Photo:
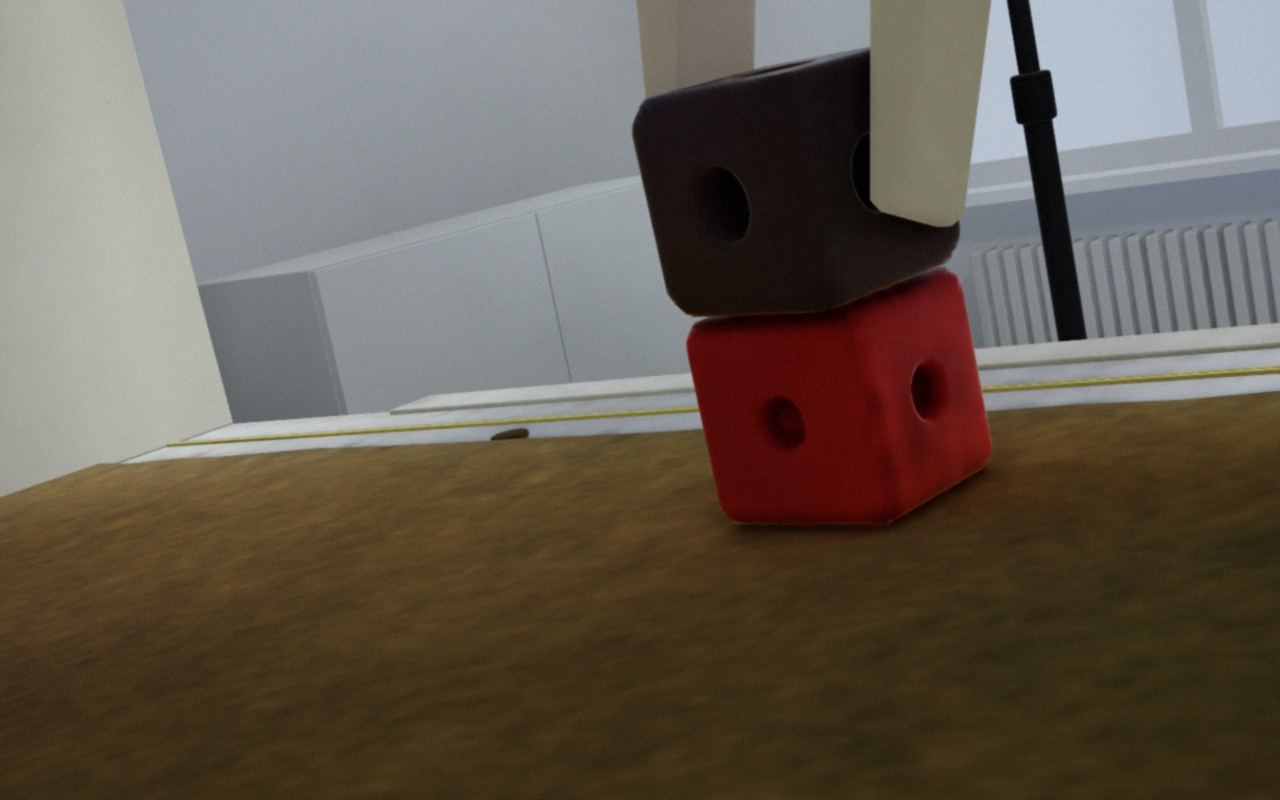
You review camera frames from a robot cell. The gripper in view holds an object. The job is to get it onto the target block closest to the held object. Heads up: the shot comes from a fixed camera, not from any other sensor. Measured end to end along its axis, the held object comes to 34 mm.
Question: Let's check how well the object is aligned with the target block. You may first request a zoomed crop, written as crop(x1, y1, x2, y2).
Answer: crop(580, 0, 1090, 510)
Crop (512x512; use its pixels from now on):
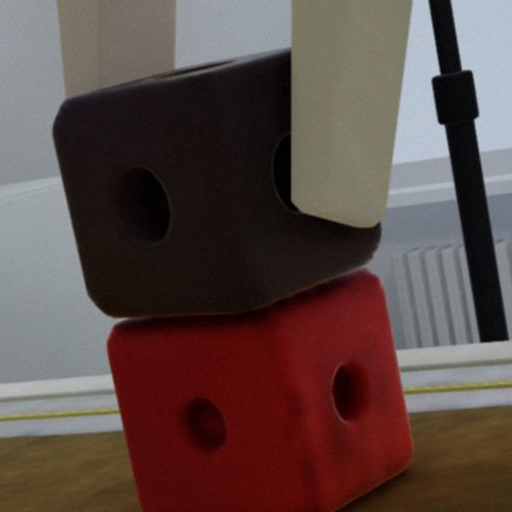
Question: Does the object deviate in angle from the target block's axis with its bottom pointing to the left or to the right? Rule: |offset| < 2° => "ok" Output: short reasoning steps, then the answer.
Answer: Bottom at [239, 291]
30 mm back along its center line: [200, 97]
If it were straight, that would be at [203, 96]
The difference has a component of 3.8 px to the left
At about 6.68 px/mm, that's 3.8 / 6.68 = 0.6 mm
Its top leans asin(0.6 / 30) = 1° that way, so its bottom points to the right
=> ok
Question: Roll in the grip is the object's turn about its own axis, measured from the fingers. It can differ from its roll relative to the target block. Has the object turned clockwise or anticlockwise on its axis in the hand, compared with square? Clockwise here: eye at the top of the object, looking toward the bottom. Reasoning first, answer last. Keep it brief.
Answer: Across its bottom, its midline runs from [163, 295] to [322, 286]
Square in the fingers, that would run from [153, 299] to [332, 282]
So it's rolled about 9° clockwise
=> clockwise
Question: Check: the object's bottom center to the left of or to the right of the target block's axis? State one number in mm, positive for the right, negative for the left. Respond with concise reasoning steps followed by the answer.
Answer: Bottom at [239, 291], target block at [242, 293]
Gap along the axis ≈ 1.0 mm
Pushed straight on, it lands at [240, 297]
Its miss has a component of 2.1 px to the left
Scale that way ≈ 6.5 px/mm
Offset = 2.1 / 6.5 = 0.3 mm
=> -0.3
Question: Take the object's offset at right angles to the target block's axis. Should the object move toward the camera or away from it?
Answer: away
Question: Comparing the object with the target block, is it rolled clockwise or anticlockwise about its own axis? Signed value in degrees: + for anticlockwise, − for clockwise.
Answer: -8
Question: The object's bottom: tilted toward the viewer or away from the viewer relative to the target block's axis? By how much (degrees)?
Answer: away, 2°
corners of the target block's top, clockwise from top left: [101, 322], [217, 280], [381, 263], [270, 308]
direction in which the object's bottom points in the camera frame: [0.22, 0.96, 0.20]
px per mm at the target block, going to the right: 6.5
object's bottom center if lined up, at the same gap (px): [240, 287]
